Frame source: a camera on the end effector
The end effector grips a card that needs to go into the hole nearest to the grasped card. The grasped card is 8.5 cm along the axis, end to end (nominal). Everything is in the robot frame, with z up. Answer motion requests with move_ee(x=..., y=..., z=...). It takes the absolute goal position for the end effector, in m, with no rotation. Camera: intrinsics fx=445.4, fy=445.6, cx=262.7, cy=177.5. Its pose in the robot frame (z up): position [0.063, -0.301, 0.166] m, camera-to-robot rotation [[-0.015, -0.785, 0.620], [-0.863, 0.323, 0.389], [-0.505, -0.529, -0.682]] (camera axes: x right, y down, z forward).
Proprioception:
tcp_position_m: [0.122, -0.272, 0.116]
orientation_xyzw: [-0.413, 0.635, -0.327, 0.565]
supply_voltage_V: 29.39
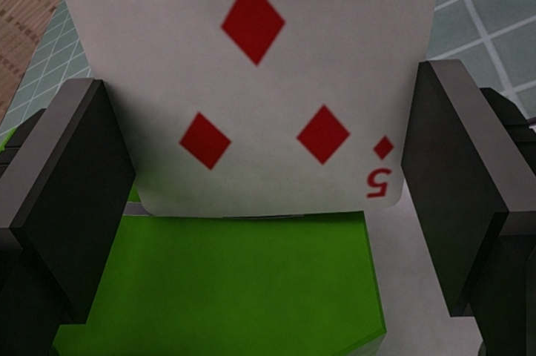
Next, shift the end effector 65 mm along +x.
move_ee(x=0.187, y=-0.272, z=0.116)
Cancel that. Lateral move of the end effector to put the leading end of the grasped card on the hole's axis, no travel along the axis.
move_ee(x=0.125, y=-0.253, z=0.129)
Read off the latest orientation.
[-0.413, 0.635, -0.327, 0.565]
